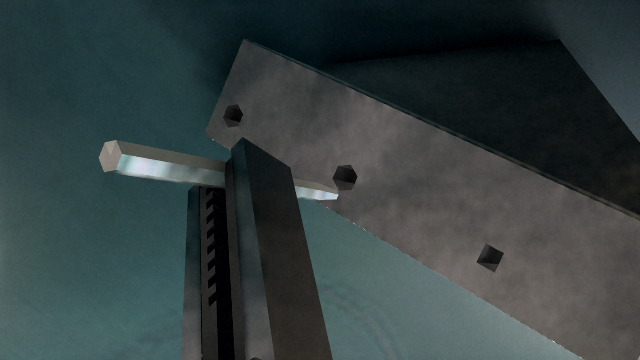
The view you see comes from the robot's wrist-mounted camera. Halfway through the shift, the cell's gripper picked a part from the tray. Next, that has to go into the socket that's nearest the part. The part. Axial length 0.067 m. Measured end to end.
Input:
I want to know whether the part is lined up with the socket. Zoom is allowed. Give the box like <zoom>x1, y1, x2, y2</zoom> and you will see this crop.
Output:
<zoom>300, 140, 400, 240</zoom>
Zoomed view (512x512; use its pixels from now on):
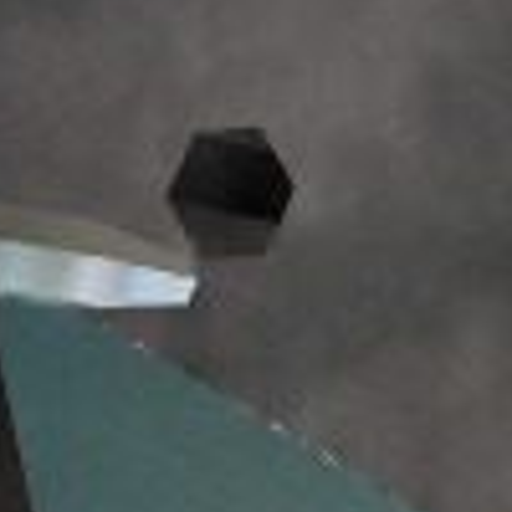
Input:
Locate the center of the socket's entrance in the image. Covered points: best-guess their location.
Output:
[229, 193]
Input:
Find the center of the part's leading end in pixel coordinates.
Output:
[176, 282]
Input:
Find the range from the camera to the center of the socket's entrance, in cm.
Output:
18.5 cm
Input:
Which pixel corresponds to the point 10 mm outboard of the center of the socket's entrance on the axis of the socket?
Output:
[111, 166]
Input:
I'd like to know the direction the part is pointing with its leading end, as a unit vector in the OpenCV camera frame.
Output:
[0.57, 0.12, 0.81]
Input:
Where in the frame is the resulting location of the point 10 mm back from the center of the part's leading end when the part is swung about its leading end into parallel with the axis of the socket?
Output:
[51, 258]
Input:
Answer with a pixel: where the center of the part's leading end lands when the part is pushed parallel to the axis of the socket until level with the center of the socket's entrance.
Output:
[243, 295]
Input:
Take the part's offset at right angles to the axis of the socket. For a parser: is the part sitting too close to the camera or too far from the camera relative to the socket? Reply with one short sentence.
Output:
It is too close to the camera.
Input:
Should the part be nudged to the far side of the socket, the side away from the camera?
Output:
Yes
